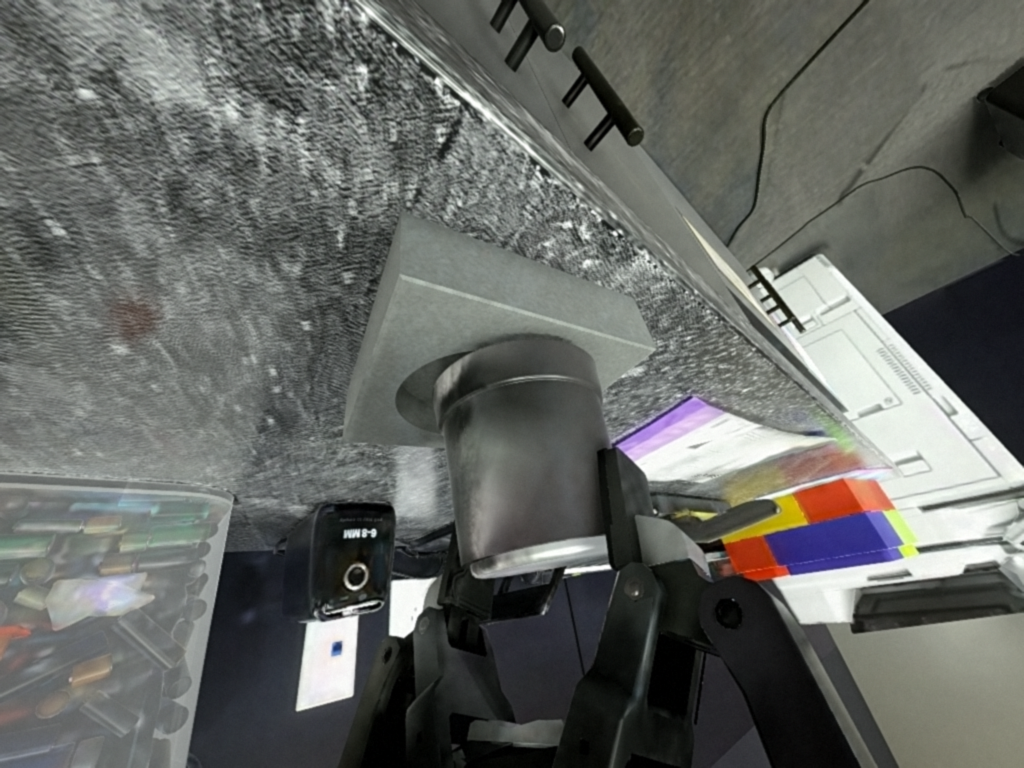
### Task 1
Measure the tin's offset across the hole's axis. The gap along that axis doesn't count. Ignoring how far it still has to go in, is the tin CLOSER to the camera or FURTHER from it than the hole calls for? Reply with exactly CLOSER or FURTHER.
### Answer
CLOSER

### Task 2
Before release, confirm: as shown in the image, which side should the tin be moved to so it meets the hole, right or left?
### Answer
Left

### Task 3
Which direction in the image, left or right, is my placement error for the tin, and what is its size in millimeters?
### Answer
Right, 17 mm
